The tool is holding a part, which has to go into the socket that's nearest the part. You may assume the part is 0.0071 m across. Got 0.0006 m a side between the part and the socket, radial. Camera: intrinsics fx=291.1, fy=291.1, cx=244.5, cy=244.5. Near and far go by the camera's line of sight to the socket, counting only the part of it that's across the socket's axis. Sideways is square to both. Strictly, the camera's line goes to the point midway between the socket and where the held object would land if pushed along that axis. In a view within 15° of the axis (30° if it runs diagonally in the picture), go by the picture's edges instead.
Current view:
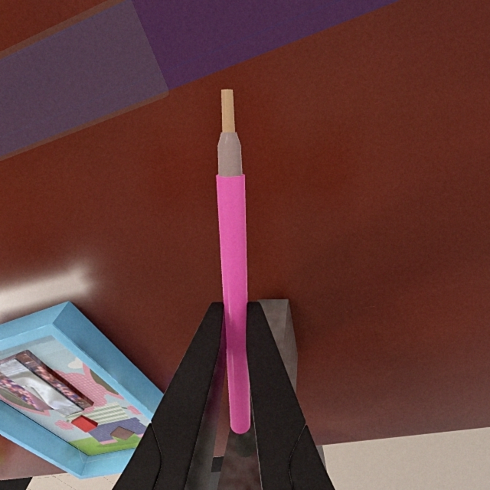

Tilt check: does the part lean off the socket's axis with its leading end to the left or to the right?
Left
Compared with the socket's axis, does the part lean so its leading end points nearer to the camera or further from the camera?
Nearer
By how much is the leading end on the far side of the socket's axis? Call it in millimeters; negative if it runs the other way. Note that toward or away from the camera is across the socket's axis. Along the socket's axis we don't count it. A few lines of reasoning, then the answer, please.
Leading end at (240, 424), socket at (245, 444)
Gap along the axis ≈ 9.5 mm
Pushed straight in, it lands at (245, 436)
Its miss has a component of 6.8 px further from the camera
Scale that way ≈ 2.78 px/mm
Offset = 6.8 / 2.78 = 2.4 mm
Answer: 2.4
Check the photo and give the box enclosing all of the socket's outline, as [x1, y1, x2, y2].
[234, 432, 256, 457]
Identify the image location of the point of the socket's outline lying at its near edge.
(250, 455)
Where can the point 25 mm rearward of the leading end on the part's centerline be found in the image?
(238, 371)
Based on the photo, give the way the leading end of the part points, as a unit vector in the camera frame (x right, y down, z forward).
[0.02, 0.93, 0.37]
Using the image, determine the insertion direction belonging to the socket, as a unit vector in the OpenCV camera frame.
[0.20, 0.82, 0.53]
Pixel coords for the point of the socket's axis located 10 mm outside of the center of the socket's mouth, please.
(240, 431)
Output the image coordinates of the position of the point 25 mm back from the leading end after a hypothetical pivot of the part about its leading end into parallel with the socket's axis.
(224, 385)
